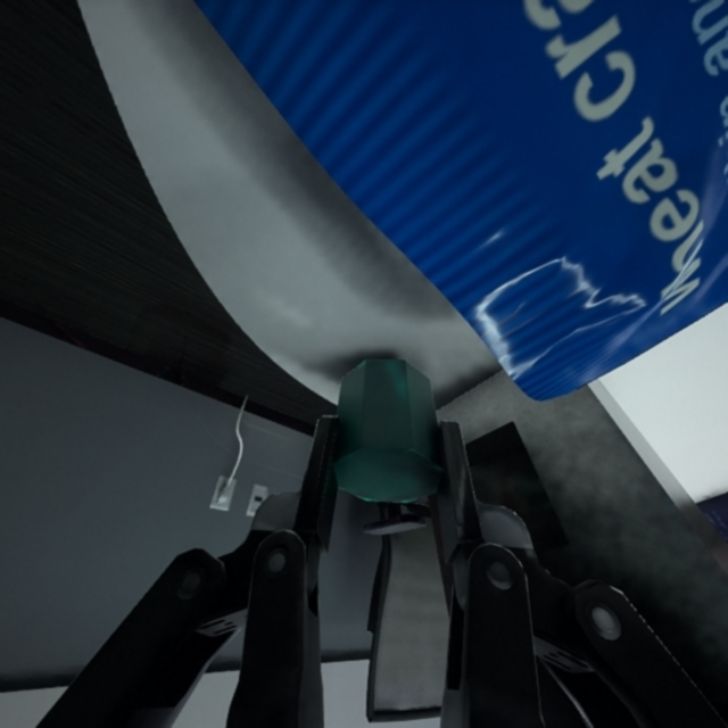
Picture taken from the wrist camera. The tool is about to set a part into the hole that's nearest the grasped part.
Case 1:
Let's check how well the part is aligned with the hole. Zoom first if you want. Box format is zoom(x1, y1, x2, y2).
zoom(280, 290, 680, 690)
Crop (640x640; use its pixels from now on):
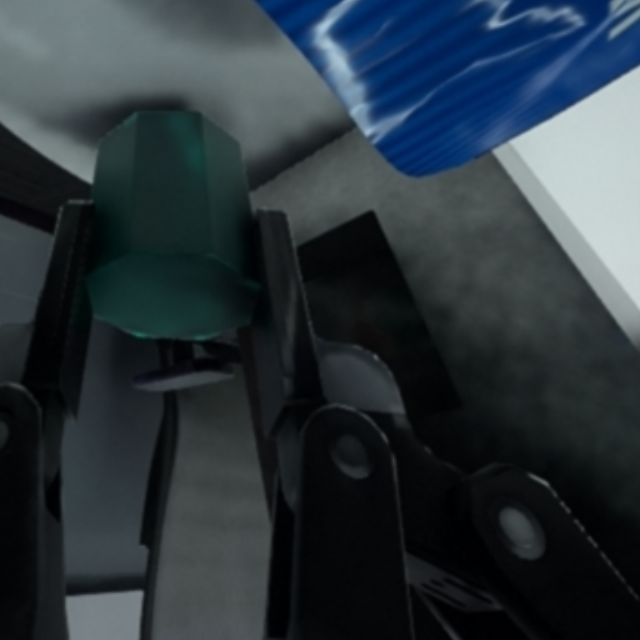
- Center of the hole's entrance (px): (333,321)
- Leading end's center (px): (219,253)
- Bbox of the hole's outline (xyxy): [252, 207, 463, 443]
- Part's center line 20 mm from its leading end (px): (164,220)
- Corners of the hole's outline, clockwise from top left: (252,268), (373,207), (463,407), (290,443)
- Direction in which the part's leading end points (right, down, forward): [0.74, 0.52, 0.43]
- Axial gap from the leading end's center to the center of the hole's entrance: 24.2 mm
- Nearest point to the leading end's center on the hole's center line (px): (268,299)
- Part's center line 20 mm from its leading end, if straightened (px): (160,231)
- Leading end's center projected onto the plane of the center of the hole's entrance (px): (280,276)
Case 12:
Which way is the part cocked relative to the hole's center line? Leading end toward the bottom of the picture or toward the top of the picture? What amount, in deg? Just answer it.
7° down
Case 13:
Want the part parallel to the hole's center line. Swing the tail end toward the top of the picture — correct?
No
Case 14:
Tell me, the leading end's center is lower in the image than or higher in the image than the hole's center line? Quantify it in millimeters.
6.2 mm higher
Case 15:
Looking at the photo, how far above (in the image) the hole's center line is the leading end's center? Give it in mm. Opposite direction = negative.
6.2
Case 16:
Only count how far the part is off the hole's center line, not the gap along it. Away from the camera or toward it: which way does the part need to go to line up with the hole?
toward
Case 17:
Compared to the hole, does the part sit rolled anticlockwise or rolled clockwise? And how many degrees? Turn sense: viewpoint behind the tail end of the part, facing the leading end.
0°
